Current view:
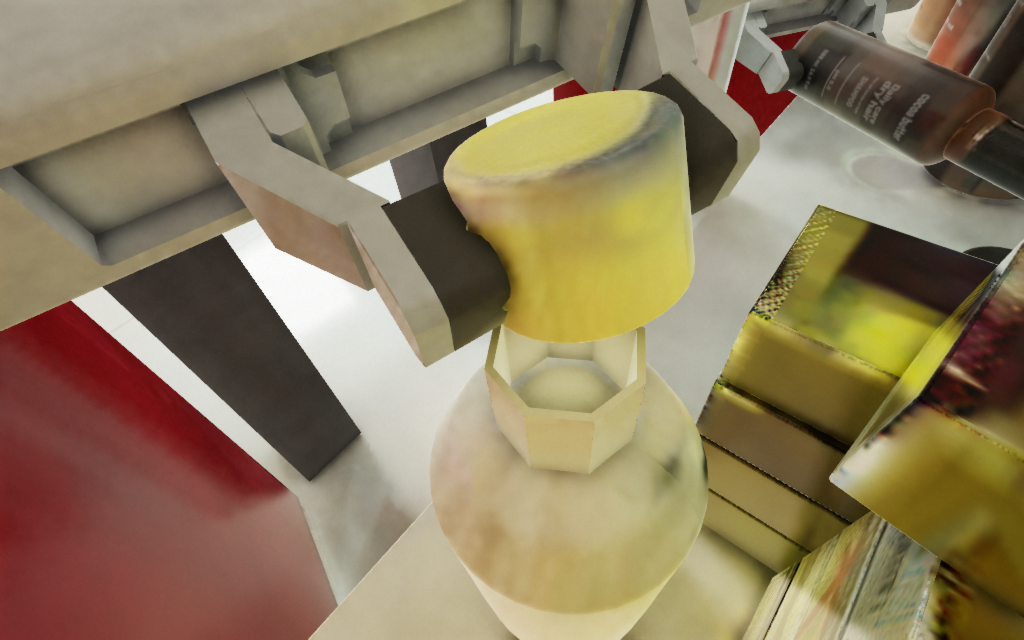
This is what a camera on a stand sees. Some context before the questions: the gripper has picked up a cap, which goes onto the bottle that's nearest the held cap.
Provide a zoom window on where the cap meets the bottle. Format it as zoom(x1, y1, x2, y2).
zoom(310, 20, 750, 460)
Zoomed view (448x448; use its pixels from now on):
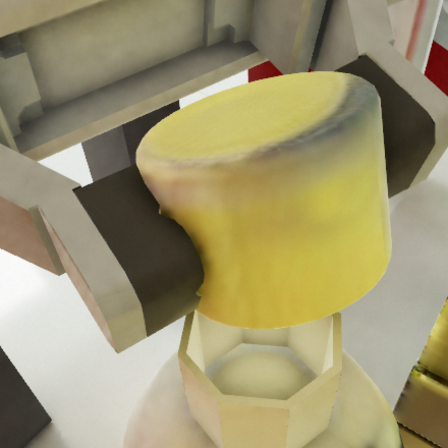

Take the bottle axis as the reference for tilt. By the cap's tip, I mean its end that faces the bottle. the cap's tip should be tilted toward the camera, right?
no

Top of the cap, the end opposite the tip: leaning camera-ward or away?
Away

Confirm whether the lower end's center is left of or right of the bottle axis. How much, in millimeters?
Right, 3.2 mm

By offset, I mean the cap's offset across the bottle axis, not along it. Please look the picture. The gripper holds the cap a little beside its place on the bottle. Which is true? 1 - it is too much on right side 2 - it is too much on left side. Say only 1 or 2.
1

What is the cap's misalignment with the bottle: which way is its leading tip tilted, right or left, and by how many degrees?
Right, 12 degrees

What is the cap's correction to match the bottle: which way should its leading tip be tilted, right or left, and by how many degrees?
Left, 12 degrees

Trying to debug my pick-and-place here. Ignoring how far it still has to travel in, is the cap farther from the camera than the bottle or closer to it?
Farther

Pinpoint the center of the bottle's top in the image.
(260, 333)

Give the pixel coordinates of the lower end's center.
(282, 263)

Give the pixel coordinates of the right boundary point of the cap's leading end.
(391, 247)

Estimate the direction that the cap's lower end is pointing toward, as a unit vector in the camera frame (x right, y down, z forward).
[0.26, 0.77, 0.58]

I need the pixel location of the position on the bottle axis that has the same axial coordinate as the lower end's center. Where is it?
(260, 303)

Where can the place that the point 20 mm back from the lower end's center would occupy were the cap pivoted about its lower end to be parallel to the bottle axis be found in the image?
(288, 161)

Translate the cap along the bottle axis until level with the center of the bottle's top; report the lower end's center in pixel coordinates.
(280, 295)
